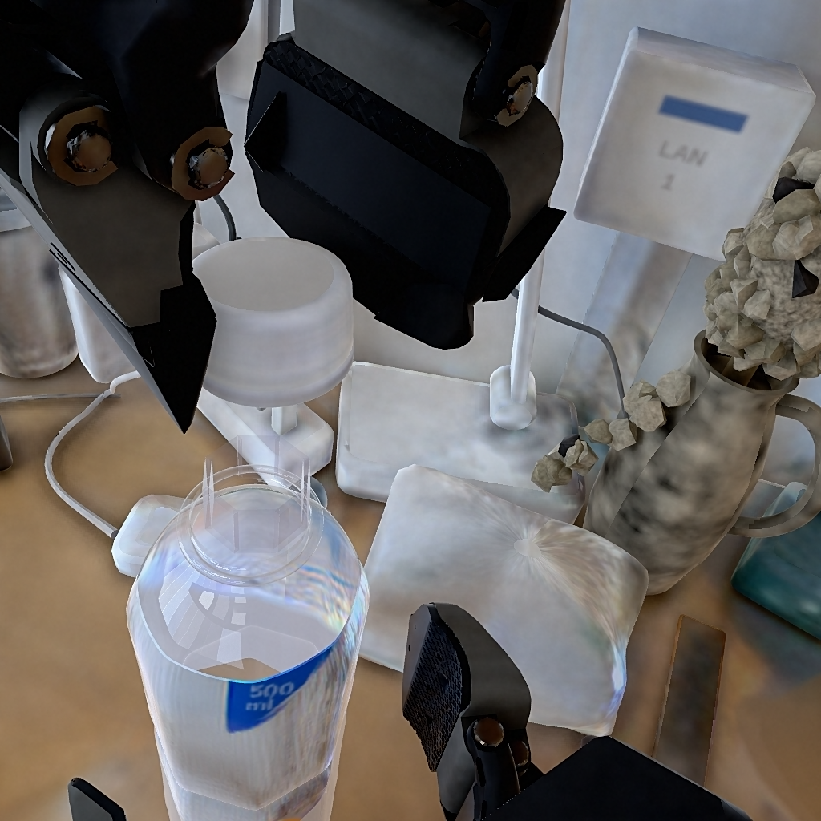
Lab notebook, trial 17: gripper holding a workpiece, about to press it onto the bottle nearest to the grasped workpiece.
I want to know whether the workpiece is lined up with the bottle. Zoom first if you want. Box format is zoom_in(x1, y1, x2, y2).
zoom_in(10, 270, 380, 640)
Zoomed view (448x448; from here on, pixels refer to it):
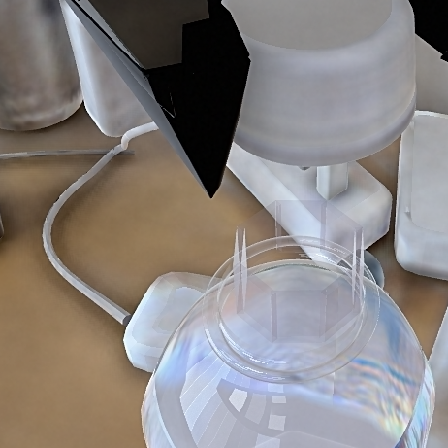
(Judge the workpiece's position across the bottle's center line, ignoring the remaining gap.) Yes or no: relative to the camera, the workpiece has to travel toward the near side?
No
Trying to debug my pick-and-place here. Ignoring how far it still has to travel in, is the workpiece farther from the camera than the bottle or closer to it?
Closer
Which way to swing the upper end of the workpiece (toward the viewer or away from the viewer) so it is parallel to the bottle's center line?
toward
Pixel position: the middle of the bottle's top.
[300, 245]
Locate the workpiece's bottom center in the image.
[318, 103]
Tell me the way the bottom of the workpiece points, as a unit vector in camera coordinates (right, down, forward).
[-0.07, 0.75, 0.66]
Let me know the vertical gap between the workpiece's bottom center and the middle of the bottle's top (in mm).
35 mm
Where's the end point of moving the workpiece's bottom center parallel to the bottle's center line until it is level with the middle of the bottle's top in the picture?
[314, 253]
